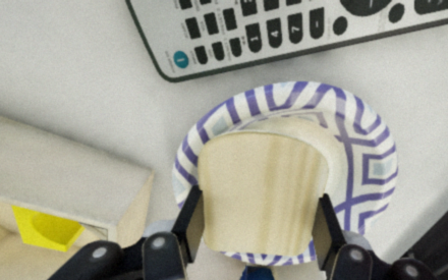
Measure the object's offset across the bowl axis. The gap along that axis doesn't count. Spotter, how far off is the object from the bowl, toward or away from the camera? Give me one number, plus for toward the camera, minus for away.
+25.1 mm

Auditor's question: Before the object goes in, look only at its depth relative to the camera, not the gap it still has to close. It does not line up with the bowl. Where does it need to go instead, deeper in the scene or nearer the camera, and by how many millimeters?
Deeper in the scene, 25.1 mm

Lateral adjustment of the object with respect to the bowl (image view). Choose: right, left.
Right

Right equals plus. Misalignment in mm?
-14.0 mm

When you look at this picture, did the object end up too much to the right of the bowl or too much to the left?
left

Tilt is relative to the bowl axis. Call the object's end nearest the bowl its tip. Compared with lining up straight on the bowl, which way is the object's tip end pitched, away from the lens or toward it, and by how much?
Away from the lens, 15°
